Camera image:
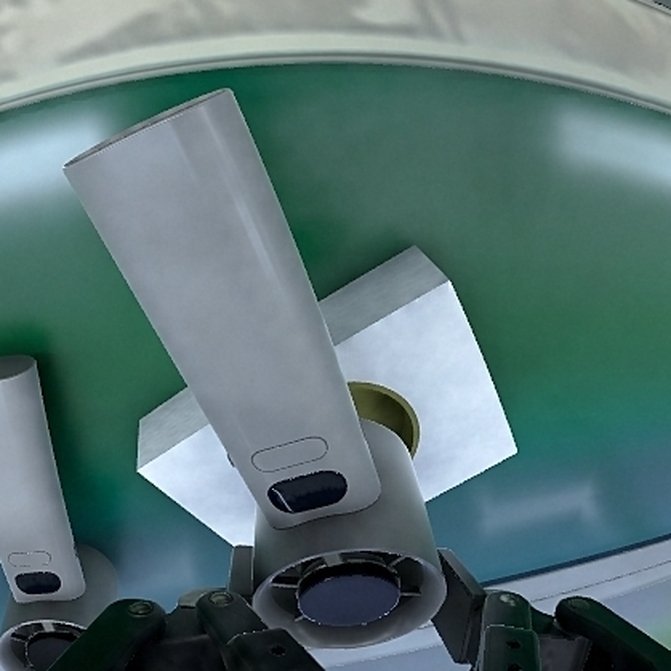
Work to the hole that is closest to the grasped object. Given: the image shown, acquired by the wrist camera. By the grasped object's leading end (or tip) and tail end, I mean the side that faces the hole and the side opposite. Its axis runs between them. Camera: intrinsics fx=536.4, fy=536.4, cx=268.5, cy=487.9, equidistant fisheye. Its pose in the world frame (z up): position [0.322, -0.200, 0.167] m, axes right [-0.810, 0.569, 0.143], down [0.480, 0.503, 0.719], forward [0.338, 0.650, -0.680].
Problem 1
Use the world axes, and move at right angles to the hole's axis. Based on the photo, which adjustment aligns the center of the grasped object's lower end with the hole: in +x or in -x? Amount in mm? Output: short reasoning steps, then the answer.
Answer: Move right ≈ 3.9 mm, along [-0.96, 0.29, 0.00]
Move away from the camera ≈ -2.0 mm, along [0.29, 0.96, 0.00]
x: 3.9 × -0.96 + -2.0 × 0.29 = -4.3 mm
Answer: -x, 4.3 mm
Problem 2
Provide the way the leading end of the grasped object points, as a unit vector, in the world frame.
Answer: [-0.12, 0.07, -0.99]
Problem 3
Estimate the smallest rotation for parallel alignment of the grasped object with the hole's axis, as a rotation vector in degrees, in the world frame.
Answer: [-4, -7, 0]
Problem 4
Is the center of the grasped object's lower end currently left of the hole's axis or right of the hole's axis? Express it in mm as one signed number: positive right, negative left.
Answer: -3.9
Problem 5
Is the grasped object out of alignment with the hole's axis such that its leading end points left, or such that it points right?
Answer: right
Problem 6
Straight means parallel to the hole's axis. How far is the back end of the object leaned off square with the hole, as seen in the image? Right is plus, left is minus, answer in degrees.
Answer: -8°
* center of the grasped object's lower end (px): [335, 474]
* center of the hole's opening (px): [338, 452]
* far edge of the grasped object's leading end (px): [350, 521]
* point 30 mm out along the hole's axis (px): [360, 514]
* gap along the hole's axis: 8.1 mm
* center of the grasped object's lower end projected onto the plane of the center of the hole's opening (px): [330, 459]
